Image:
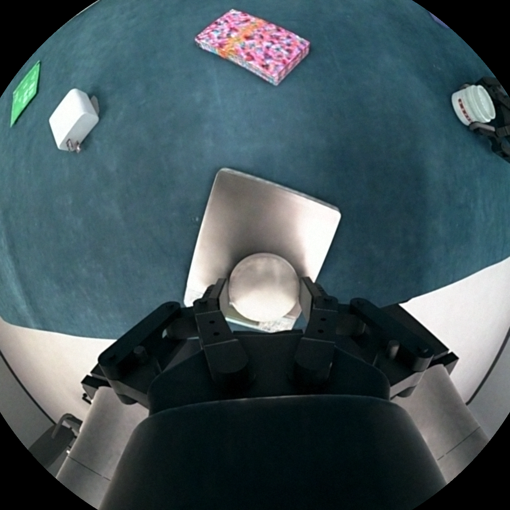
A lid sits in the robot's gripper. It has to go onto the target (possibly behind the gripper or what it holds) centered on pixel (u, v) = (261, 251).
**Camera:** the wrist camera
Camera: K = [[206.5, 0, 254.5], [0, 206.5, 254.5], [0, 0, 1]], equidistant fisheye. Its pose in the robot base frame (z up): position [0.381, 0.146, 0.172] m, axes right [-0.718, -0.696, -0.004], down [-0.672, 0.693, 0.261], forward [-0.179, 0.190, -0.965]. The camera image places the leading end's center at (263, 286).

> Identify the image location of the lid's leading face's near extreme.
(260, 252)

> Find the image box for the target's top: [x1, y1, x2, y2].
[185, 168, 342, 321]

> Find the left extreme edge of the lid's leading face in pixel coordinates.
(229, 289)

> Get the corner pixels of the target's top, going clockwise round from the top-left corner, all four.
(218, 168), (342, 212), (296, 321), (185, 287)

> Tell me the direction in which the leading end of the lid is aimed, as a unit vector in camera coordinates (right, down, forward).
[0.00, -0.24, 0.97]

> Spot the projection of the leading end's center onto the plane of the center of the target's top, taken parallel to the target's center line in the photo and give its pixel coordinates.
(263, 285)

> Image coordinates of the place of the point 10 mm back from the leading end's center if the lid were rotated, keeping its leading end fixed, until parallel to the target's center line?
(264, 291)

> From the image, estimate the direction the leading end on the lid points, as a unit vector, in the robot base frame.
[-0.01, 0.01, -1.00]

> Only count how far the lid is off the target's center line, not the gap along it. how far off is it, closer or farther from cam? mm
farther, 28.4 mm

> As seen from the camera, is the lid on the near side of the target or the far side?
far

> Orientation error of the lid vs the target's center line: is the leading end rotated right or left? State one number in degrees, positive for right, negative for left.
-0.1

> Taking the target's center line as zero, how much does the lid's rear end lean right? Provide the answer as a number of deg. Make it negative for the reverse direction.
+0.1

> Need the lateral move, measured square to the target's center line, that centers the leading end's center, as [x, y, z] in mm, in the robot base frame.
[21.2, -19.0, 0.0]

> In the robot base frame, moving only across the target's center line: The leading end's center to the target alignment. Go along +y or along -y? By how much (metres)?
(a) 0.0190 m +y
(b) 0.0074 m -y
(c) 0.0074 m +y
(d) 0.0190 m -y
d

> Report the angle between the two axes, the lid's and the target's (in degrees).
1.1°
